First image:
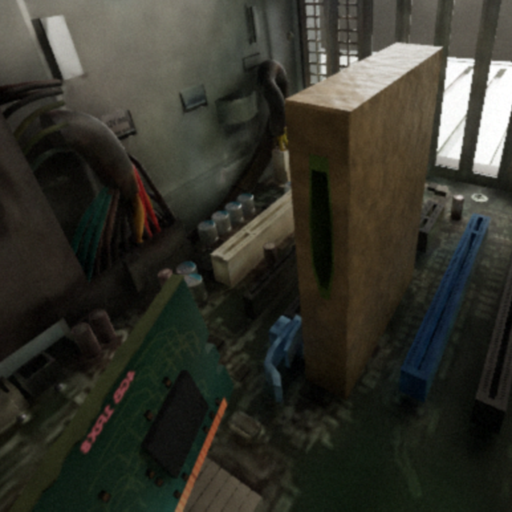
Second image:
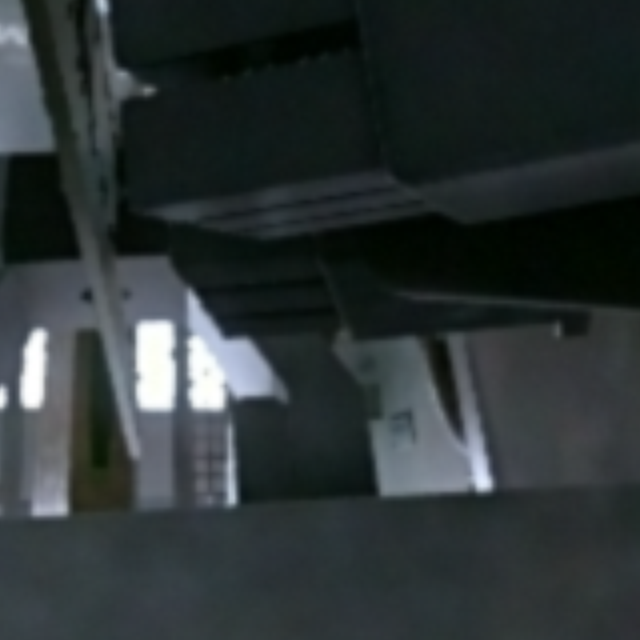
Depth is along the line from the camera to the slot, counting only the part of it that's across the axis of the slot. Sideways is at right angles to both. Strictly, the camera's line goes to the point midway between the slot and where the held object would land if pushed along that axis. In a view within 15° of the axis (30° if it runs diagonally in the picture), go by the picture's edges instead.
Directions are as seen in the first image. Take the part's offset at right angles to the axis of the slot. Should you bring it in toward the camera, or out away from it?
Out away from it
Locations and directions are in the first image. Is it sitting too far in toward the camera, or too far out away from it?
Too far in toward the camera
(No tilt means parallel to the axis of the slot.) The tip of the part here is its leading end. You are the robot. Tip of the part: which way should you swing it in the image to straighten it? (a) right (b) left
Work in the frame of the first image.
a
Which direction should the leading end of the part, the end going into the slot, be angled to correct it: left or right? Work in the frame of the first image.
right
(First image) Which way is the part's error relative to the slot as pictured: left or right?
Left
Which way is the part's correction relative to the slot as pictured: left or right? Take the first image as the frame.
Right
